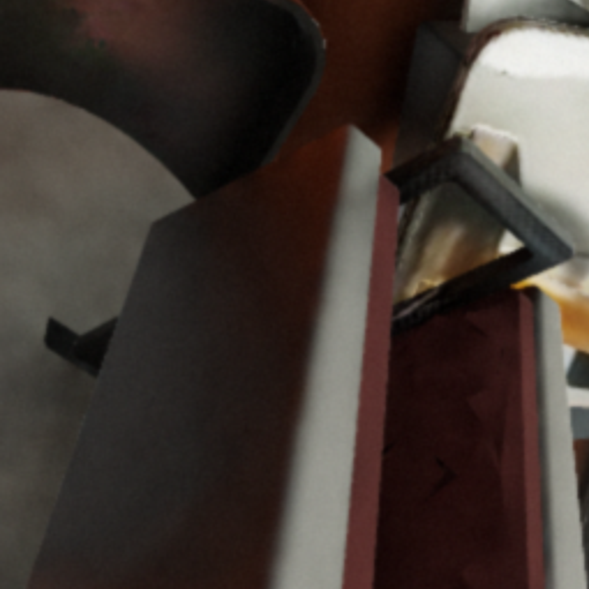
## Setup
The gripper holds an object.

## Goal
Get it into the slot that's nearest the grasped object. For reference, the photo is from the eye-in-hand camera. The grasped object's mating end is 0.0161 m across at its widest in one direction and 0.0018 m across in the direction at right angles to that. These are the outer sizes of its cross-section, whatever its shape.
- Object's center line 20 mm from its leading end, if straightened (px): (296, 310)
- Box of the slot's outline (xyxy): [44, 320, 171, 417]
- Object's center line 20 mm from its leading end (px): (281, 311)
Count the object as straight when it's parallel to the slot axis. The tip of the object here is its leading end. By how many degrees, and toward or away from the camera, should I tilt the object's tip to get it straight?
6 degrees, toward the camera.
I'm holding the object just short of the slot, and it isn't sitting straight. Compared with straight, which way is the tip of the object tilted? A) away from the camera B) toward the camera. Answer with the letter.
A
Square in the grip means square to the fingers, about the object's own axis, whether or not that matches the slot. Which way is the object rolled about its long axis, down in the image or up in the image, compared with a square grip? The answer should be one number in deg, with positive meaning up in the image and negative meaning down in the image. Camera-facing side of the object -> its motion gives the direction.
0
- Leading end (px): (133, 383)
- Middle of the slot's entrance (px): (111, 371)
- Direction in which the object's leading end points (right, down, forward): [-0.73, 0.46, 0.51]
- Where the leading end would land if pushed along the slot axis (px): (117, 390)
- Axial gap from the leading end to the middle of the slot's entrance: 2.2 mm
